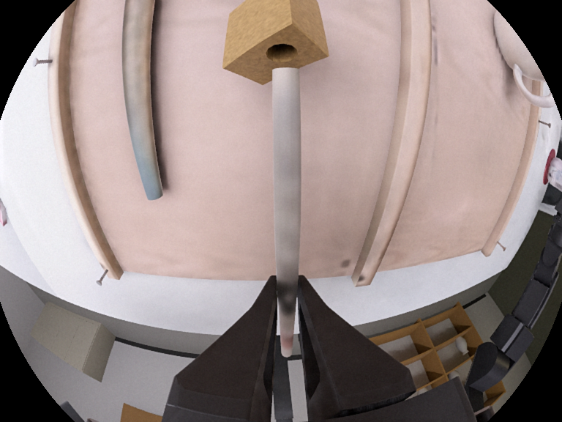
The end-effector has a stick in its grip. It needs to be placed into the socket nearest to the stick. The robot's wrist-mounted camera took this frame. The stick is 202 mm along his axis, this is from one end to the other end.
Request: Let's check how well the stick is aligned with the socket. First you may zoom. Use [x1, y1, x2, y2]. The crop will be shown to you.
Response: [200, 20, 370, 190]
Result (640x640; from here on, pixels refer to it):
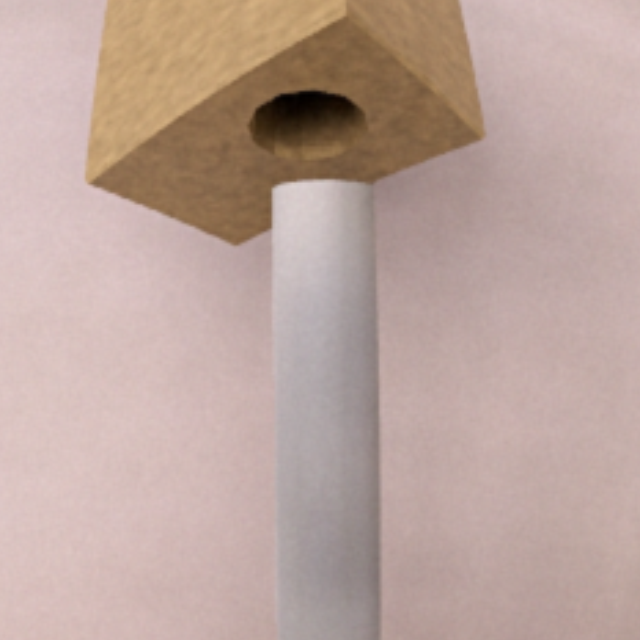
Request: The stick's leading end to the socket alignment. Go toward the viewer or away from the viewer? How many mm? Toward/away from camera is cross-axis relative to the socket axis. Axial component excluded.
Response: toward, 0.1 mm
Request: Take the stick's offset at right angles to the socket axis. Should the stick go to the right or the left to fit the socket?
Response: It should go to the left.
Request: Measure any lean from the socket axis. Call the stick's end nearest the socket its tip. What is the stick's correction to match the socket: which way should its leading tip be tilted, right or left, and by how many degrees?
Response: Left, 2 degrees
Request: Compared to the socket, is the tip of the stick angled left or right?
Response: Right.
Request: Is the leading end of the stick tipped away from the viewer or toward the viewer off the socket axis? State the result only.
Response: toward
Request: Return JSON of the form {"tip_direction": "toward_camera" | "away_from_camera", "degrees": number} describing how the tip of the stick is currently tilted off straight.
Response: {"tip_direction": "toward_camera", "degrees": 27}
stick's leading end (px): (323, 187)
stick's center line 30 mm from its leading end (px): (328, 535)
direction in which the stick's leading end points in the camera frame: [-0.02, -0.85, -0.53]
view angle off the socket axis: 50°
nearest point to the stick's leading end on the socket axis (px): (311, 187)
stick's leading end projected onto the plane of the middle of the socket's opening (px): (320, 126)
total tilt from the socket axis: 27°
